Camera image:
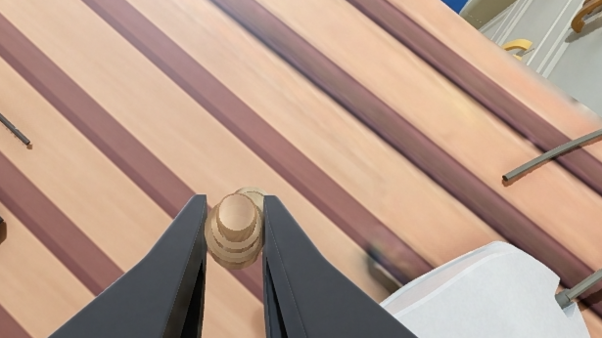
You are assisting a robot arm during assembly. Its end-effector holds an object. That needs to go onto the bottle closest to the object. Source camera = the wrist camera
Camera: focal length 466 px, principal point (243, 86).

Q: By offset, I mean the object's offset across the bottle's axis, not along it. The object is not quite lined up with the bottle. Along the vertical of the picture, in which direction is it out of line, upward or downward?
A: Downward
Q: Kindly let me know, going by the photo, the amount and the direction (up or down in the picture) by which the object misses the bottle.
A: Down, 7 mm
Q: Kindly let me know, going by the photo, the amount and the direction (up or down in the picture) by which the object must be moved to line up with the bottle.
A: Up, 7 mm
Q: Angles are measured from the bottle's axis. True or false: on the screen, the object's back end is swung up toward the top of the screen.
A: True
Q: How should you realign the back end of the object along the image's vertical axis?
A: Tilt it down
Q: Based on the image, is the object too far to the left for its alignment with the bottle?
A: Yes
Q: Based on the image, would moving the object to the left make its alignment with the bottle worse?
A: Yes
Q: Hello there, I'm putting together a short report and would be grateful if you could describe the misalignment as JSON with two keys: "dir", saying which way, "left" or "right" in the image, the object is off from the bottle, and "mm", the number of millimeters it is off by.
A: {"dir": "left", "mm": 5}
